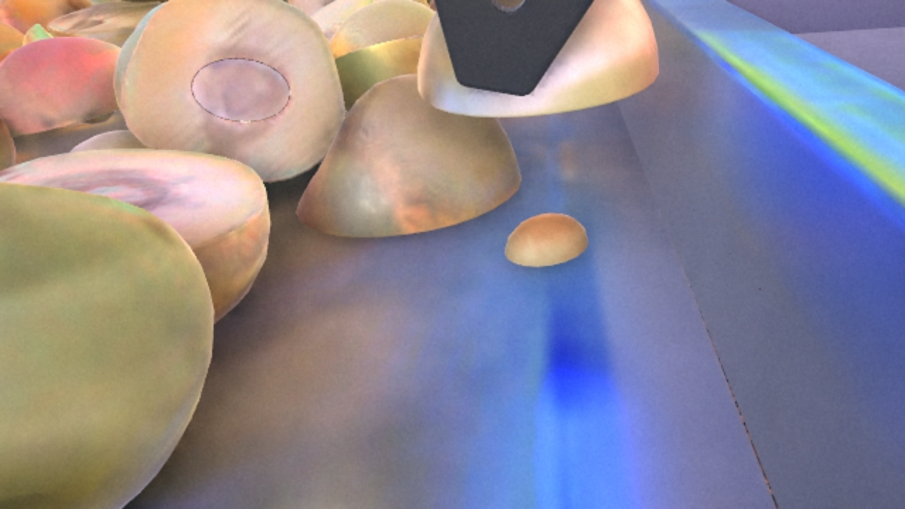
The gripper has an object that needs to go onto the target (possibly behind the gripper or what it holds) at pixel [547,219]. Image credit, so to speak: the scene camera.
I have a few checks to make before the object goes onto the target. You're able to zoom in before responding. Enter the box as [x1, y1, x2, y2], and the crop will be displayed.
[330, 0, 710, 380]
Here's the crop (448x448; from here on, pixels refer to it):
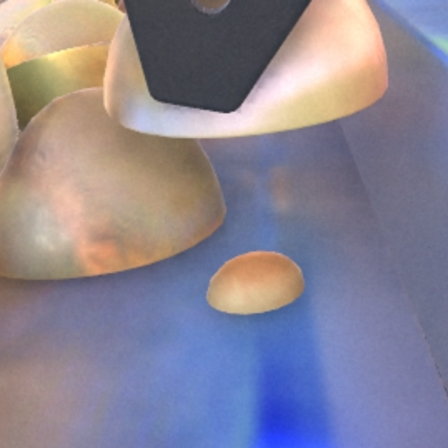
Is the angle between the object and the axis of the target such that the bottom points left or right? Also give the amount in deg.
1.5° right
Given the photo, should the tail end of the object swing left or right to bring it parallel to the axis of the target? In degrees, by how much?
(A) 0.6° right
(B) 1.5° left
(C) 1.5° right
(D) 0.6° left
C
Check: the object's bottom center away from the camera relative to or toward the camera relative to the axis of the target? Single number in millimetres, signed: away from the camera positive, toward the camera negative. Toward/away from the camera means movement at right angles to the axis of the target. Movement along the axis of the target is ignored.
+5.3
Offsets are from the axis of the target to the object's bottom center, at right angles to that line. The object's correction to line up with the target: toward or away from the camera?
Toward
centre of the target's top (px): (256, 258)
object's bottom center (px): (239, 91)
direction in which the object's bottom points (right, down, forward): [0.12, 0.83, 0.54]
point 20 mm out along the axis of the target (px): (256, 174)
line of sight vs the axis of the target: 60.4°
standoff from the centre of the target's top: 35.6 mm
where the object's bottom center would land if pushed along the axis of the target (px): (240, 247)
